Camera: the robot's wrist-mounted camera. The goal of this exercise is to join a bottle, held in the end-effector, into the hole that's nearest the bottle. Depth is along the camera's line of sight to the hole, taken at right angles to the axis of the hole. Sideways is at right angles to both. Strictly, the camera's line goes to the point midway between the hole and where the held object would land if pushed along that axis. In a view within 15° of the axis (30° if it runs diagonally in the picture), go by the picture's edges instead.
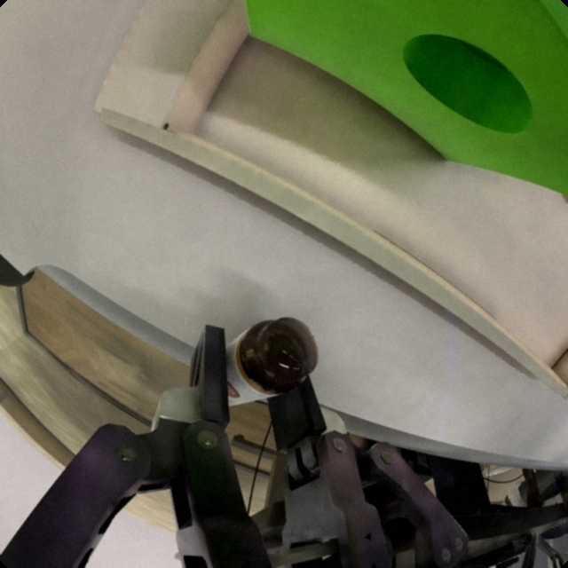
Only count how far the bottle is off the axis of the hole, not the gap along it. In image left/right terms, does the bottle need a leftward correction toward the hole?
No
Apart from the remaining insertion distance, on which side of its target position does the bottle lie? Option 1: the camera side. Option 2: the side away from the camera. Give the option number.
2
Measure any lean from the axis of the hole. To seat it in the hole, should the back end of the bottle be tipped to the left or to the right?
right
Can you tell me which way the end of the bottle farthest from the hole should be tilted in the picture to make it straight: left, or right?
Right
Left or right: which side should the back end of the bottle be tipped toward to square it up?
Right
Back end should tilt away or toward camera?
toward
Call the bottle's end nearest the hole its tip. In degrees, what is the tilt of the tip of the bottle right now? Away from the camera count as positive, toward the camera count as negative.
-21.4°
